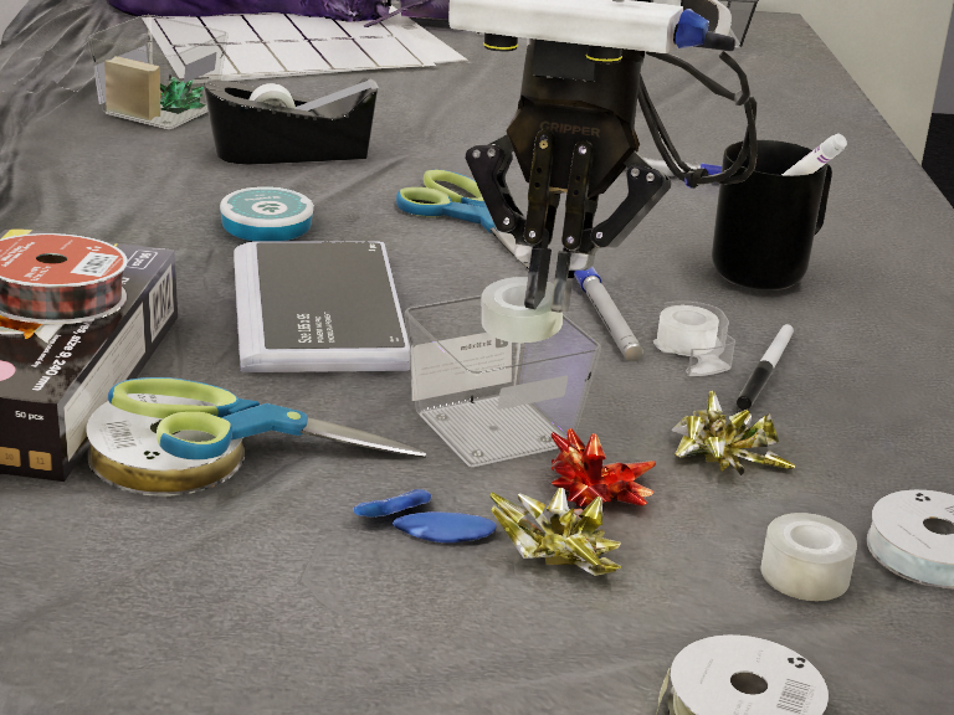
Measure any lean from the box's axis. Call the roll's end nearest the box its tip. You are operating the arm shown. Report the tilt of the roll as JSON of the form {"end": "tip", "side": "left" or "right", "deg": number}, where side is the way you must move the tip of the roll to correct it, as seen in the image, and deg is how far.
{"end": "tip", "side": "left", "deg": 4.0}
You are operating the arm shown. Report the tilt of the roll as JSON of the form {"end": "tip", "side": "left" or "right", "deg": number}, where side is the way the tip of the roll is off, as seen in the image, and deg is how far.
{"end": "tip", "side": "right", "deg": 4.0}
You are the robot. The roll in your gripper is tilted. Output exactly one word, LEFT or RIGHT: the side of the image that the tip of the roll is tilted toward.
RIGHT
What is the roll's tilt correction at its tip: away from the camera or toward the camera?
The tip needs 4.0° toward the camera.
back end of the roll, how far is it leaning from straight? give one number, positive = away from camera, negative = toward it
-4.0°
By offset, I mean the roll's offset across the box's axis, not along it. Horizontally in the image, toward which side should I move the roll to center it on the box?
The left.
